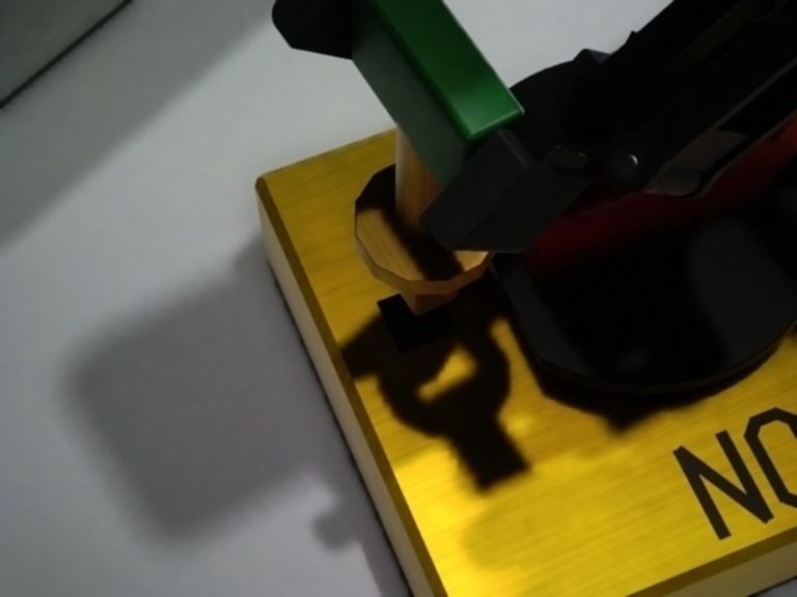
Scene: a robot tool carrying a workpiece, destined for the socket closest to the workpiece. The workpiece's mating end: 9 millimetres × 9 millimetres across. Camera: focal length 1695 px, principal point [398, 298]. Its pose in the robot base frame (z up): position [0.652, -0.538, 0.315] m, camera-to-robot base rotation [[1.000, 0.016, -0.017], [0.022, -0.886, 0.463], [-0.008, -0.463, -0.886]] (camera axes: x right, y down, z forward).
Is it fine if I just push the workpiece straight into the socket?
Not yet. Twist the workpiece 8 degrees clockwise, as seen from its back end. Shift the workpiece 1.2 mm left and 3.0 mm to the far side. Then push it straight in.

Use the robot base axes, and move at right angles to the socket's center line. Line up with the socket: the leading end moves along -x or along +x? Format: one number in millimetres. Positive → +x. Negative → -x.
-1.2

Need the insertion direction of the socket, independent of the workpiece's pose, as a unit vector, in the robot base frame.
[0.00, 0.00, -1.00]

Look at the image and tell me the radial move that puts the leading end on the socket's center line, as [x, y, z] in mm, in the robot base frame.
[-1.2, 3.0, 0.0]

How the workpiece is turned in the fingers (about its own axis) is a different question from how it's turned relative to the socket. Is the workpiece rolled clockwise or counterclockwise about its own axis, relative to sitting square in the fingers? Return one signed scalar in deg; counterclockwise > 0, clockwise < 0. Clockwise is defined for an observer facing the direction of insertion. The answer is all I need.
-2

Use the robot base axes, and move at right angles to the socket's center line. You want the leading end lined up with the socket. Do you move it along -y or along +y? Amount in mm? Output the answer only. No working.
+y, 3.0 mm

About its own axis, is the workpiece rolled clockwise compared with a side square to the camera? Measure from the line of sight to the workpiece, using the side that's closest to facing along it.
no

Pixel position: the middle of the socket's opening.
[417, 316]

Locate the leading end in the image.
[423, 293]

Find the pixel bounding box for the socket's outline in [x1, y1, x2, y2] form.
[380, 284, 454, 350]

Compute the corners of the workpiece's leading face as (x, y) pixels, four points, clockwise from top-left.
[393, 286], [431, 267], [454, 301], [416, 321]

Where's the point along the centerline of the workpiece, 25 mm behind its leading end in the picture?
[427, 223]

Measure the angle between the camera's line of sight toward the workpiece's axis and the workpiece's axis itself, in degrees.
28 degrees

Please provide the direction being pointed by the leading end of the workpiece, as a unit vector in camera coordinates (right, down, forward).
[-0.01, 0.47, 0.88]

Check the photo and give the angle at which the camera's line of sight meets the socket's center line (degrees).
27 degrees

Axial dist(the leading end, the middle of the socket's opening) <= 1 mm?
no

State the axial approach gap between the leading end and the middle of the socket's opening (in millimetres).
14.9 mm

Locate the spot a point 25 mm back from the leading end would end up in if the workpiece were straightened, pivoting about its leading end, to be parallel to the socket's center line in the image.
[424, 224]

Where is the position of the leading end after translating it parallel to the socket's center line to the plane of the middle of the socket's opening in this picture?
[423, 330]

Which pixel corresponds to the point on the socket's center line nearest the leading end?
[417, 279]

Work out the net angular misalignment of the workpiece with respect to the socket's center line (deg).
1 degree
